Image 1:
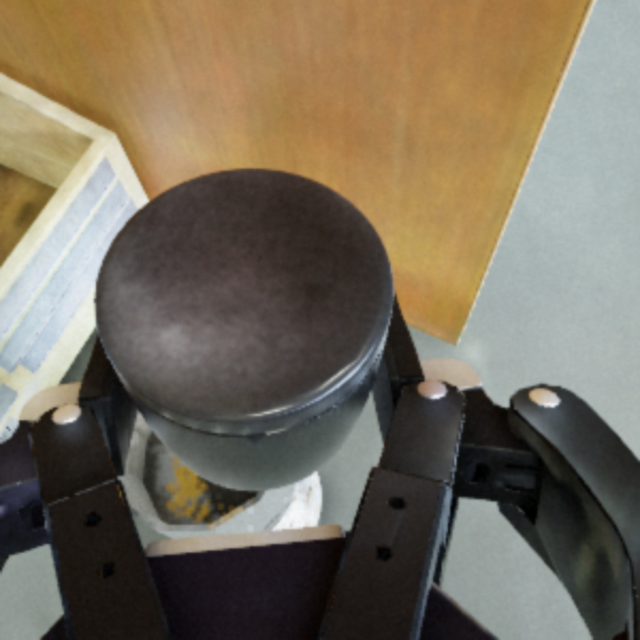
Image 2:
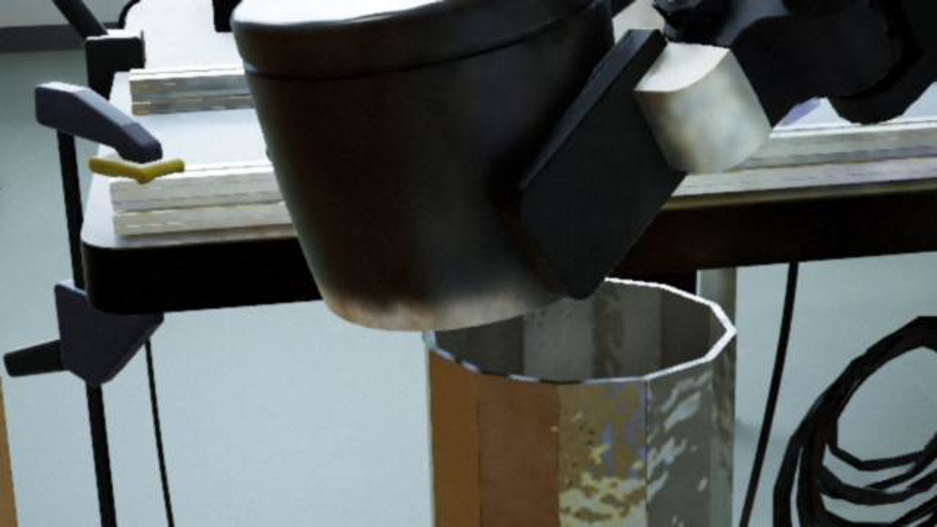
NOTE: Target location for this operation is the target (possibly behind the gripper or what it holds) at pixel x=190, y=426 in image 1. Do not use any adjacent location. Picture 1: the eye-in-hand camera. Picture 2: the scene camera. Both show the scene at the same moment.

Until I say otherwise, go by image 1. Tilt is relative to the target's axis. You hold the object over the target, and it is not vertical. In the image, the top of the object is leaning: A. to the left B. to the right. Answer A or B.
B

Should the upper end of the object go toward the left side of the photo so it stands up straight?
Yes

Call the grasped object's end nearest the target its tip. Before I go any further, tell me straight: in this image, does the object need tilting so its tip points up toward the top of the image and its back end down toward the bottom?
Yes

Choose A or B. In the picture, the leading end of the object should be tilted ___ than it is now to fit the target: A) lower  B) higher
B

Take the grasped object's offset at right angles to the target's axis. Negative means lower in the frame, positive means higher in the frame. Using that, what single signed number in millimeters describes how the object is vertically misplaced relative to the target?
+8 mm

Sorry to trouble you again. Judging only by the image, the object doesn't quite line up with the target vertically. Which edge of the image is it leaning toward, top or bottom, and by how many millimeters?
Top, 8 mm

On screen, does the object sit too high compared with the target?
Yes

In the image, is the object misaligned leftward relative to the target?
No

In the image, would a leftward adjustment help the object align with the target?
Yes
